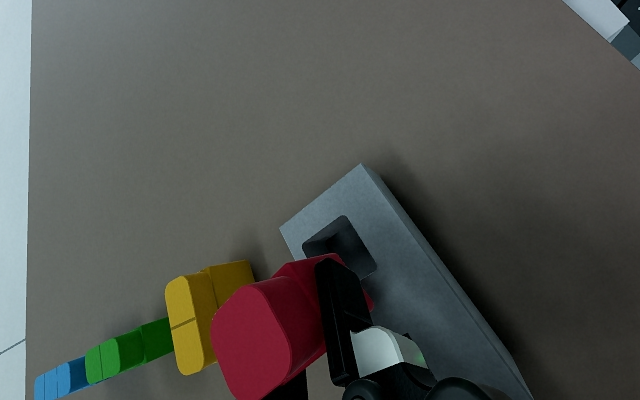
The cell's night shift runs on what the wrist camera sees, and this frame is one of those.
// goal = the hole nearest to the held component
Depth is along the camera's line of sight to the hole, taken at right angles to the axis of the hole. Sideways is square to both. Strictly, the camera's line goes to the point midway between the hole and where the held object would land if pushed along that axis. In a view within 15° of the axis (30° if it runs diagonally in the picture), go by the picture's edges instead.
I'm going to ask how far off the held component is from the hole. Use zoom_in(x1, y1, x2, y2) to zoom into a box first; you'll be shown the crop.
zoom_in(210, 130, 480, 400)
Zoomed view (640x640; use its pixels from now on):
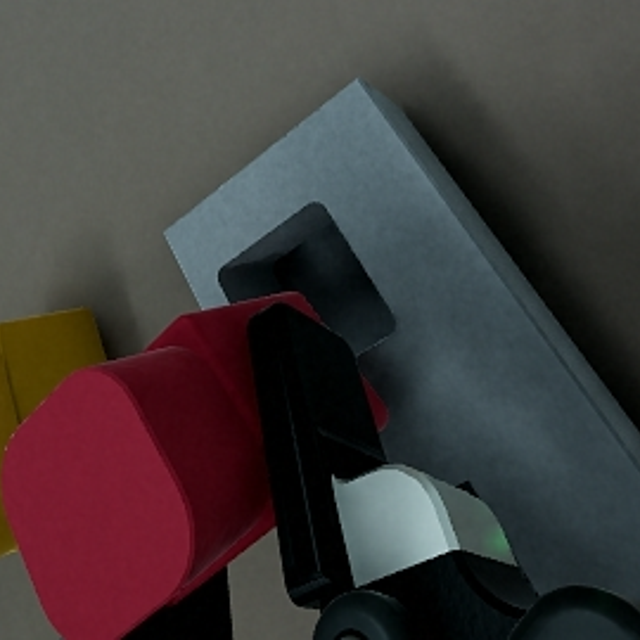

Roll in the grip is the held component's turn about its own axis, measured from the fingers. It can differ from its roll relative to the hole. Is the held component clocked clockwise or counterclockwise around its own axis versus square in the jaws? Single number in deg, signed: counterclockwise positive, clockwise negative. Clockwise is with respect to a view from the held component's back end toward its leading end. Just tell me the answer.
9

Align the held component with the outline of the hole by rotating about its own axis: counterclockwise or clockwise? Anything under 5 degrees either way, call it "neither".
clockwise

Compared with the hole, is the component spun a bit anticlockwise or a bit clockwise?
anticlockwise

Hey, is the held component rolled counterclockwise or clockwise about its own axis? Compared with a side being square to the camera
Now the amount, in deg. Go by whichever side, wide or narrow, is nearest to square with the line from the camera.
counterclockwise, 10 degrees
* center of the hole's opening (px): (299, 298)
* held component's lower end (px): (289, 393)
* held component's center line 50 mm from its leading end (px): (116, 489)
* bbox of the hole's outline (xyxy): [213, 196, 402, 401]
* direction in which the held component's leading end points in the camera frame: [0.47, 0.12, 0.87]
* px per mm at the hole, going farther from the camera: 4.1
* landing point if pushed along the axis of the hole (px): (309, 381)
